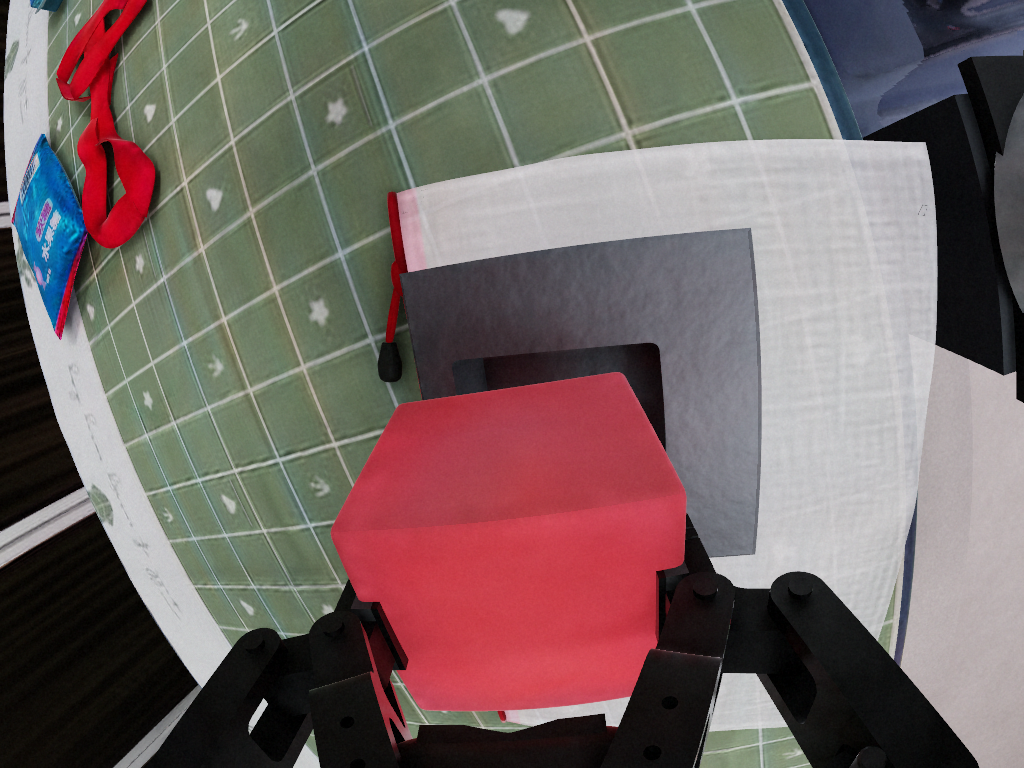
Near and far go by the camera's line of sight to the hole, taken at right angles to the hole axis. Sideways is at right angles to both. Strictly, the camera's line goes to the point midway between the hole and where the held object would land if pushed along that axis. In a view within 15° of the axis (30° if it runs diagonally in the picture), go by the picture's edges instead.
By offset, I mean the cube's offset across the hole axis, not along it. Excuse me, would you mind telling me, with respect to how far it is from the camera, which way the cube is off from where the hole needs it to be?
Too far from the camera
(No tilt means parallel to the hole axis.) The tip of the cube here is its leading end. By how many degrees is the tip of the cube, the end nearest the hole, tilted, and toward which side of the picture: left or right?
15.5° to the left
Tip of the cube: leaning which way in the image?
Left
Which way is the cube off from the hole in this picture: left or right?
left
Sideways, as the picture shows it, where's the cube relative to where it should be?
Too far left
